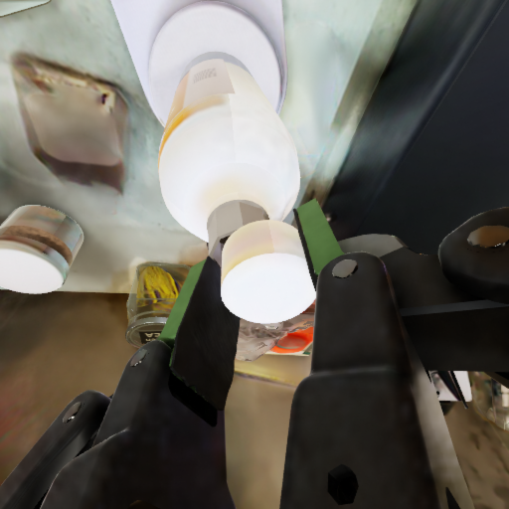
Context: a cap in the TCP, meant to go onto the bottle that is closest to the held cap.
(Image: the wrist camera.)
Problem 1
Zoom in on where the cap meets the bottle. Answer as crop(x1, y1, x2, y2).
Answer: crop(150, 110, 340, 300)
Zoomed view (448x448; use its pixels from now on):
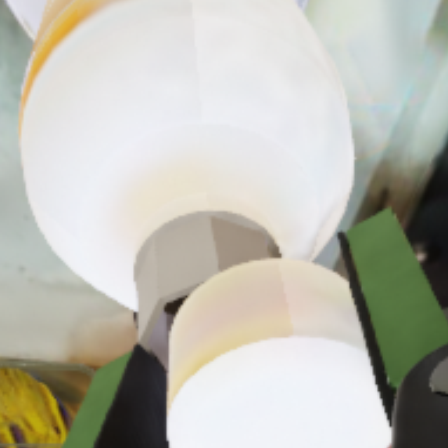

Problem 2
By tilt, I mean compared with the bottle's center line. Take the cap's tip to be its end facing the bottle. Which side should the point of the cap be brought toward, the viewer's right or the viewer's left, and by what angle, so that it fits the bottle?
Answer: The viewer's left, 2°

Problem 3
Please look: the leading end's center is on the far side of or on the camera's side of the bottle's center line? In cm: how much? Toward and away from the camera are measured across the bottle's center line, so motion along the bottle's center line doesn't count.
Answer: camera's side, 0.22 cm

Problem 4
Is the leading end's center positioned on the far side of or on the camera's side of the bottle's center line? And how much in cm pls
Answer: camera's side, 0.22 cm

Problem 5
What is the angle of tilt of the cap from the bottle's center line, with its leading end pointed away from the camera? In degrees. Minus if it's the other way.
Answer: +6

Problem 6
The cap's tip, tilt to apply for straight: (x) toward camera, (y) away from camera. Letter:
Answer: x

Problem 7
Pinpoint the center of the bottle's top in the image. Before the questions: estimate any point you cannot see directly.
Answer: (218, 338)

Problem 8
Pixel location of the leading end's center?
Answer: (270, 344)

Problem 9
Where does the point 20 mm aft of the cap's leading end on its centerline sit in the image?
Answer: (286, 436)

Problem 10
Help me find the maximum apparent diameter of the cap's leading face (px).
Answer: 202 px

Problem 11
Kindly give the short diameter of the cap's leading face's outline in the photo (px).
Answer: 154 px

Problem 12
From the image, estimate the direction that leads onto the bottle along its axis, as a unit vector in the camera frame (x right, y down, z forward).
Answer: [-0.13, -0.70, 0.70]

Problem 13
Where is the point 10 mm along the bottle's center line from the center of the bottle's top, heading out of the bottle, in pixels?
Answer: (224, 382)

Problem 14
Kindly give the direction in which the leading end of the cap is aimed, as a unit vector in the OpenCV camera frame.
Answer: [-0.08, -0.63, 0.77]

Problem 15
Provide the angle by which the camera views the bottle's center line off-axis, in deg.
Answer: 45 deg

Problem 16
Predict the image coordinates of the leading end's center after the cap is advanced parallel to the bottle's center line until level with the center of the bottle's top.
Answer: (265, 320)
